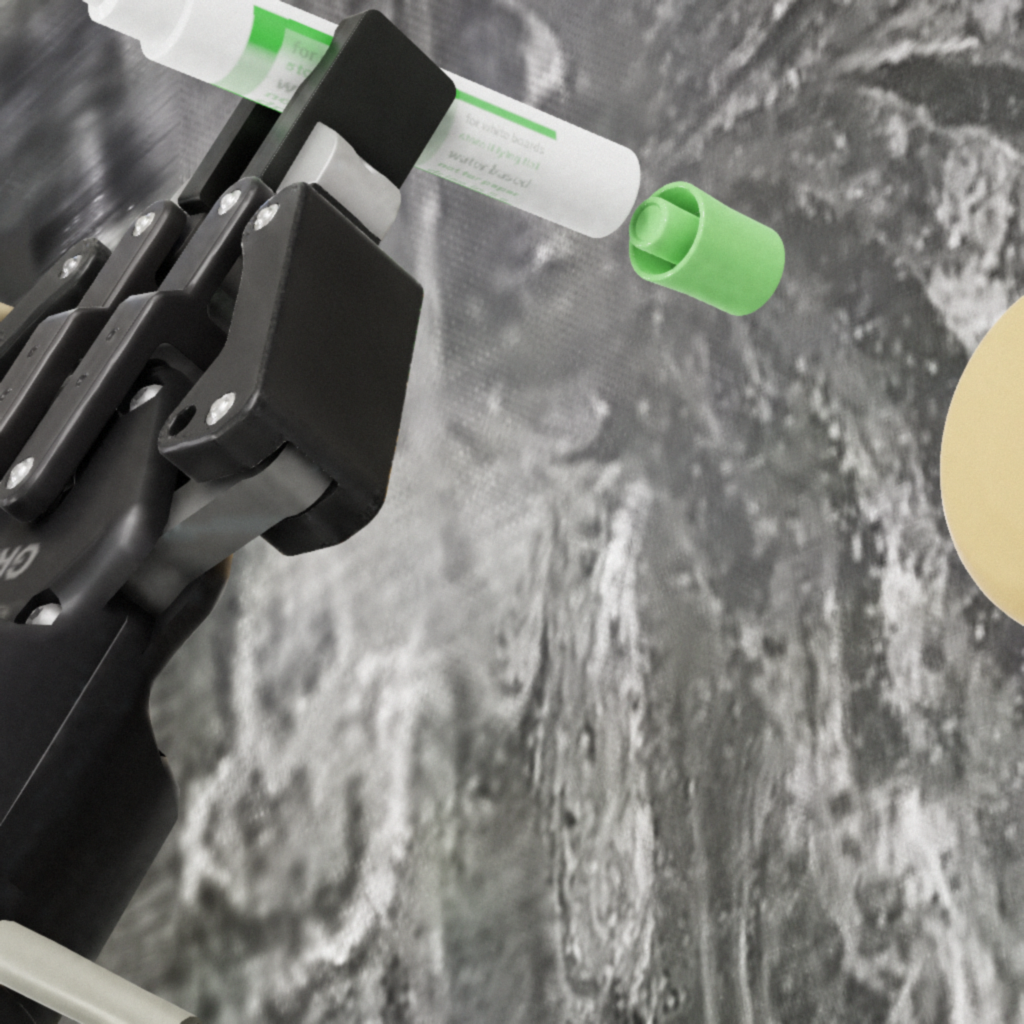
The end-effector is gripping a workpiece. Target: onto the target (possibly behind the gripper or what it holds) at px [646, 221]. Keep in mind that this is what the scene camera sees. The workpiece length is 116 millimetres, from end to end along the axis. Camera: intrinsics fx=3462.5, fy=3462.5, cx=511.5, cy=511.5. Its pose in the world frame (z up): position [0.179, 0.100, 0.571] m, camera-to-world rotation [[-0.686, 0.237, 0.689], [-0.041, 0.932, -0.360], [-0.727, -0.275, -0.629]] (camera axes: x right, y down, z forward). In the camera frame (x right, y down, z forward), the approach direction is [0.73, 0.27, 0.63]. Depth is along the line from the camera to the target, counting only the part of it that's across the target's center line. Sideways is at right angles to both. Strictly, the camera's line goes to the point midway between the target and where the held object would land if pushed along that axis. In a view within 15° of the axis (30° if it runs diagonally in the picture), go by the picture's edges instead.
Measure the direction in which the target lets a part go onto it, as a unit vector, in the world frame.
[0.00, 0.00, -1.00]
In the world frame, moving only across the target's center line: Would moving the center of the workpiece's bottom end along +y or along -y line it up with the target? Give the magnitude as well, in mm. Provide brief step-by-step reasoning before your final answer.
Move down in the image ≈ 1.9 mm, along [0.57, 0.82, 0.00]
Move farther from the camera ≈ -6.7 mm, along [0.82, -0.57, 0.00]
y: 1.9 × 0.82 + -6.7 × -0.57 = 5.4 mm
Answer: +y, 5.4 mm
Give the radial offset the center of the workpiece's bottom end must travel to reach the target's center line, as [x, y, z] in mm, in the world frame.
[-4.4, 5.3, 0.0]
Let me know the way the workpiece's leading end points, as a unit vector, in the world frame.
[-0.11, 0.03, -0.99]
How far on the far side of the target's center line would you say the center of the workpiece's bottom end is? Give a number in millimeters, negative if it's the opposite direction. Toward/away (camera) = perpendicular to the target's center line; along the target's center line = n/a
6.7
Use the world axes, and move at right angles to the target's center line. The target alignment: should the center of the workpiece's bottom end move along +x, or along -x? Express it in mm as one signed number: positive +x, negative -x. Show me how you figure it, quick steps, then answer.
Move down in the image ≈ 1.9 mm, along [0.57, 0.82, 0.00]
Move farther from the camera ≈ -6.7 mm, along [0.82, -0.57, 0.00]
x: 1.9 × 0.57 + -6.7 × 0.82 = -4.4 mm
Answer: -4.4
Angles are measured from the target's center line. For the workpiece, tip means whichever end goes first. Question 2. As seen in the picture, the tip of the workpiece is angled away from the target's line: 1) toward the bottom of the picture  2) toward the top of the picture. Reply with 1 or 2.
2
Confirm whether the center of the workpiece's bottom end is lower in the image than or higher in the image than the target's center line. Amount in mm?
Higher, 1.9 mm
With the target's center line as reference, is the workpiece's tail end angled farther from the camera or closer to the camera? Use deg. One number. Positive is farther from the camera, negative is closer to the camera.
6
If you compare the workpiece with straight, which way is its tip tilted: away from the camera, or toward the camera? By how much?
Toward the camera, 6 degrees
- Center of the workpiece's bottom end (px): (612, 193)
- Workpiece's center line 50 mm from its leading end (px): (380, 98)
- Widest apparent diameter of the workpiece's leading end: 96 px
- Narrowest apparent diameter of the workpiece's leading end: 51 px
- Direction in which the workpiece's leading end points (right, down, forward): [0.80, 0.27, 0.54]
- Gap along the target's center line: 4.3 mm
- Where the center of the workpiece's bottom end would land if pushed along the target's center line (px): (629, 202)
